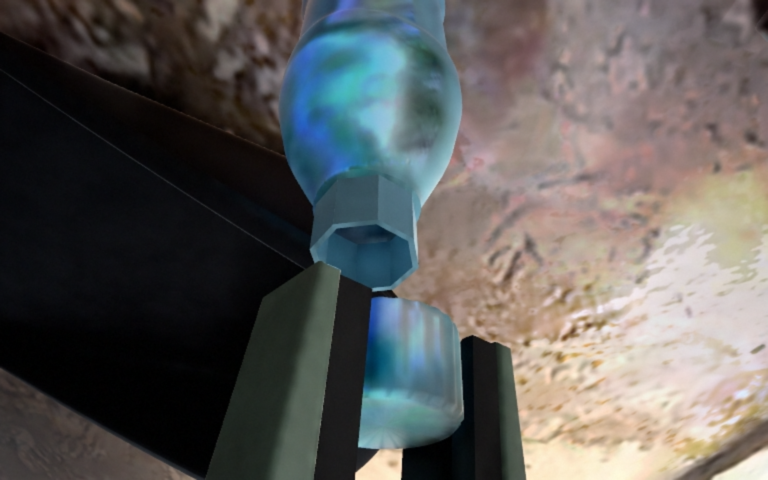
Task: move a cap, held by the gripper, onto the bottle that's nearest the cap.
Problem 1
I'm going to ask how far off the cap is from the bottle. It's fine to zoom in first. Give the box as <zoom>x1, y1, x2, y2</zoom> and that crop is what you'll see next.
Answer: <zoom>180, 80, 560, 460</zoom>
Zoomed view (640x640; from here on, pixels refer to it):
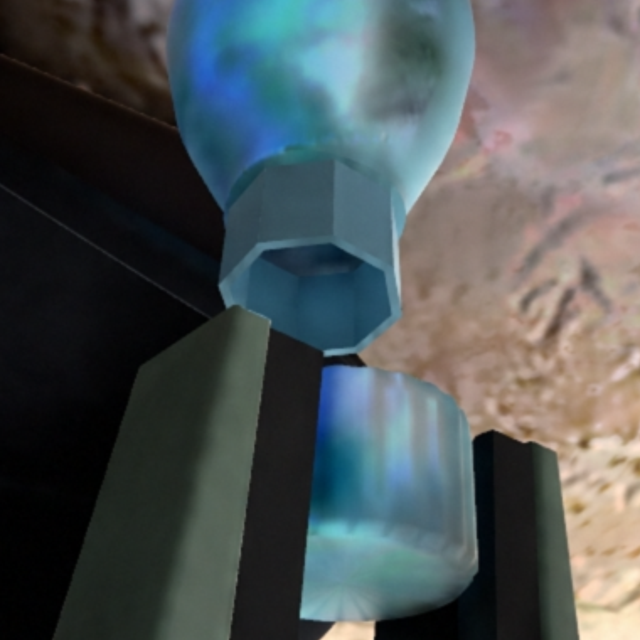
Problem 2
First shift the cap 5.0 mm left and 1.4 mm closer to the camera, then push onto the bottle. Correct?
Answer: Not yet. Tilt the cap's tail end 7 degrees closer to the camera, pivoting on its leading end. Then make that move, and push it straight on.
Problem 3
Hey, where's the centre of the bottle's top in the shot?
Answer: [311, 301]
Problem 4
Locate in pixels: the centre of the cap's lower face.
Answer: [345, 429]
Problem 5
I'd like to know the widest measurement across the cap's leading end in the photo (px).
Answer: 249 px
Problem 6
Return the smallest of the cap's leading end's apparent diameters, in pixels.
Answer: 119 px
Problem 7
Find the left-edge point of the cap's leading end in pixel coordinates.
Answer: [221, 426]
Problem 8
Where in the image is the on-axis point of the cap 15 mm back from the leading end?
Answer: [343, 542]
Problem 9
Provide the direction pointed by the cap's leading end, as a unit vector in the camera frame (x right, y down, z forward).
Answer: [0.02, -0.79, 0.61]
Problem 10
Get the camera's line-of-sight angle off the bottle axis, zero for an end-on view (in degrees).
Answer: 47 degrees
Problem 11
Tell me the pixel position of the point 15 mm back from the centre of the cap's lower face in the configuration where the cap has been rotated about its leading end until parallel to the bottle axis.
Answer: [344, 535]
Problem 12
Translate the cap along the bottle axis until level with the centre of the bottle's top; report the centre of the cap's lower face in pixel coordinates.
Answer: [346, 308]
